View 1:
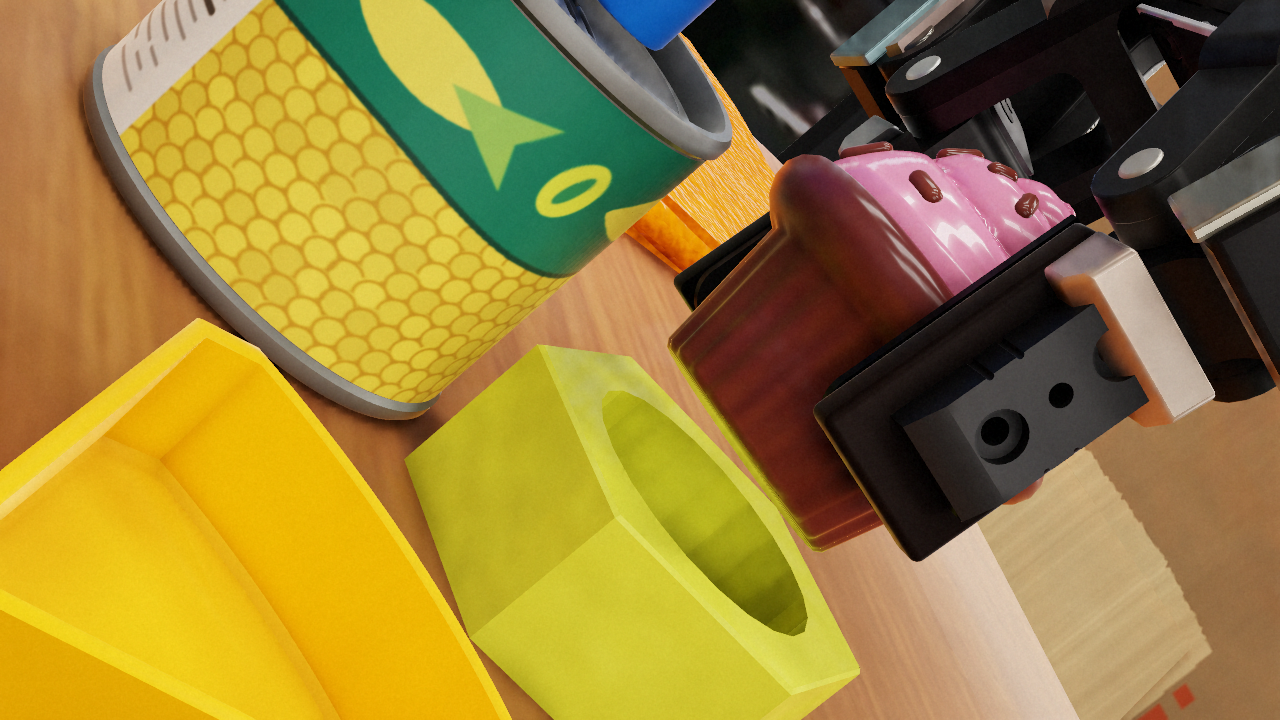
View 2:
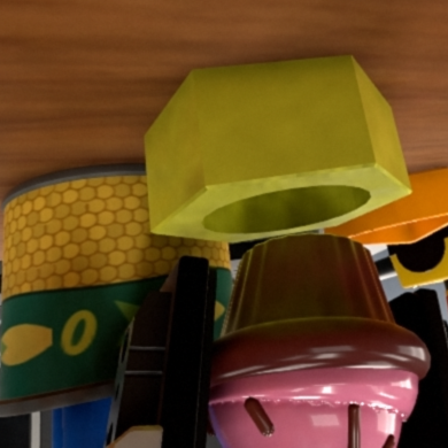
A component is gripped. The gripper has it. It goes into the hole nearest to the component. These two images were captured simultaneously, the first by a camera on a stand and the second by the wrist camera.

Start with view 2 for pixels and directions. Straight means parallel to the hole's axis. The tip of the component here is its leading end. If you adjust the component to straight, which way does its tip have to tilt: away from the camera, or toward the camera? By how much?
Toward the camera, 16 degrees

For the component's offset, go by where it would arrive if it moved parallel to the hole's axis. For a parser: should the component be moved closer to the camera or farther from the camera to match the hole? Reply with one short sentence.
It should be moved closer to the camera.

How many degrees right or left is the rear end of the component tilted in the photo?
7° left.

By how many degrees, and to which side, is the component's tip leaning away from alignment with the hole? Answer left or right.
7 degrees, right

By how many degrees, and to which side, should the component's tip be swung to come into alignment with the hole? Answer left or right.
7 degrees, left

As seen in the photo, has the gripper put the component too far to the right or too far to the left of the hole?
It has put it too far to the right.

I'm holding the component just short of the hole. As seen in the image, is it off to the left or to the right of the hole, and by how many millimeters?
To the right, 2.3 mm

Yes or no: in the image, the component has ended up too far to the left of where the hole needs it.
No
